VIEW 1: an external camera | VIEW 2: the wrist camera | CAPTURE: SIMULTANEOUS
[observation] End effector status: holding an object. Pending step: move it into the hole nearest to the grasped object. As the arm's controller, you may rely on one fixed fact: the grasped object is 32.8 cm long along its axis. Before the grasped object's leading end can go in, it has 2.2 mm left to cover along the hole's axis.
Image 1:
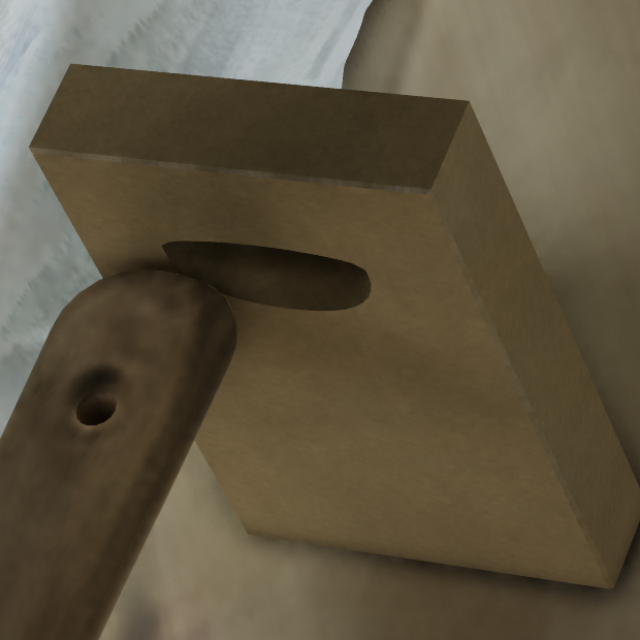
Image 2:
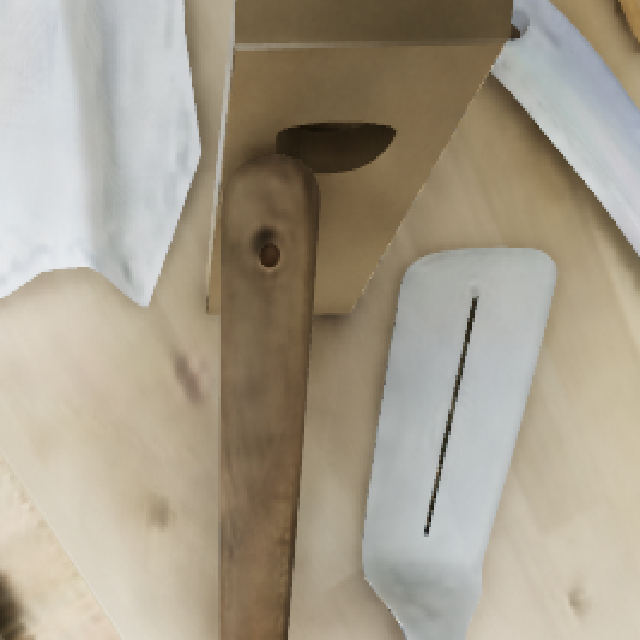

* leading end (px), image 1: (173, 291)
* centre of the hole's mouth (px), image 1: (272, 277)
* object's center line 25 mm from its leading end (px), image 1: (106, 434)
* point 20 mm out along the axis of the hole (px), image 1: (219, 393)
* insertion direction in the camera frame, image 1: [0.36, -0.79, 0.51]
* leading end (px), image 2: (270, 170)
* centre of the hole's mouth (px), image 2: (330, 149)
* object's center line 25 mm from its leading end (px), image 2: (266, 272)
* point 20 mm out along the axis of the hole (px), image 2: (325, 234)
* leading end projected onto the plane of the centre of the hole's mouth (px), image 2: (270, 161)
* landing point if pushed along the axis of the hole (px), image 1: (179, 279)
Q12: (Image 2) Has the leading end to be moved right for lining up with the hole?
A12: yes
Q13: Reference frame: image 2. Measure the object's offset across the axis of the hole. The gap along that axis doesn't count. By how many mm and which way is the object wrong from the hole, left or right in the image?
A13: 16.3 mm left
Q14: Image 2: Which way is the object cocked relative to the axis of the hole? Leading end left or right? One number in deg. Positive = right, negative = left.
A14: -0.4
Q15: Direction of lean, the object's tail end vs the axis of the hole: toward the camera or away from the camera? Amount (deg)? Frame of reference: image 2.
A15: toward, 0.6°
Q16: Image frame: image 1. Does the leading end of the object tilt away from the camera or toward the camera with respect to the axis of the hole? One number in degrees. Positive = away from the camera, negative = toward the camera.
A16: +0.7
